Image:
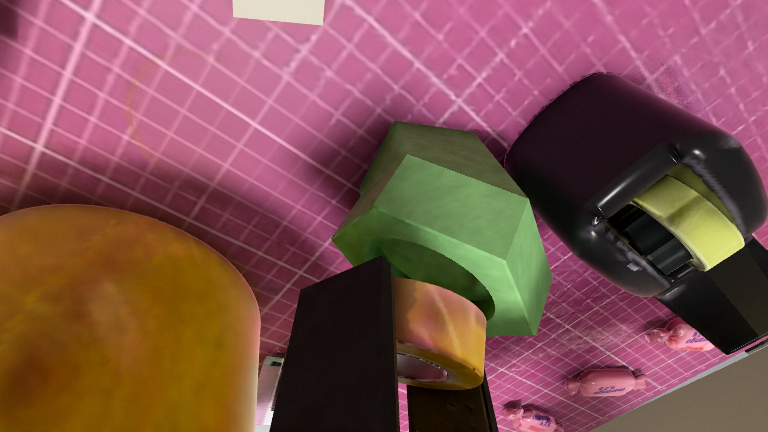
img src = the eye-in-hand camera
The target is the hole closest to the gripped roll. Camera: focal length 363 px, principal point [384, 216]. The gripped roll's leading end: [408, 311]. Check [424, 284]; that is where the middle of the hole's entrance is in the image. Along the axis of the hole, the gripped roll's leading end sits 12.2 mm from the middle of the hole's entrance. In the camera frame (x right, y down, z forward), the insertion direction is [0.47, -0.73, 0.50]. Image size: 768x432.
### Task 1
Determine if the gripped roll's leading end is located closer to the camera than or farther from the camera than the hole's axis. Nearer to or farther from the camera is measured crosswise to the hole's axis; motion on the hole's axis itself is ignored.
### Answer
Closer

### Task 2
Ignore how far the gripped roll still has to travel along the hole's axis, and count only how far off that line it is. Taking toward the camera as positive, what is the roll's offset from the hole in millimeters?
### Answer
4 mm
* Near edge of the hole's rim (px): [440, 253]
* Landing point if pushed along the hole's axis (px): [425, 278]
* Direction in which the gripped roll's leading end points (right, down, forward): [0.21, -0.80, 0.56]

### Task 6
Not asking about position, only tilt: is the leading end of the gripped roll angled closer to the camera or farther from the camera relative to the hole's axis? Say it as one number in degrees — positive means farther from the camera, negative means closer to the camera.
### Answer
+2.1

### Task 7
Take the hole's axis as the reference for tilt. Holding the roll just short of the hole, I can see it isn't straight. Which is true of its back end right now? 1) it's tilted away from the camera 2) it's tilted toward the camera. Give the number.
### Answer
2

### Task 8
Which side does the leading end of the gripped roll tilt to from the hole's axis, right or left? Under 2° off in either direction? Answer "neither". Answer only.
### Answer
Left

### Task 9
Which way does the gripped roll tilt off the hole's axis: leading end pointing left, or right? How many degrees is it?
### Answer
Left, 15.4°
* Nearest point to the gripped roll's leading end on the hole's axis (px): [408, 316]
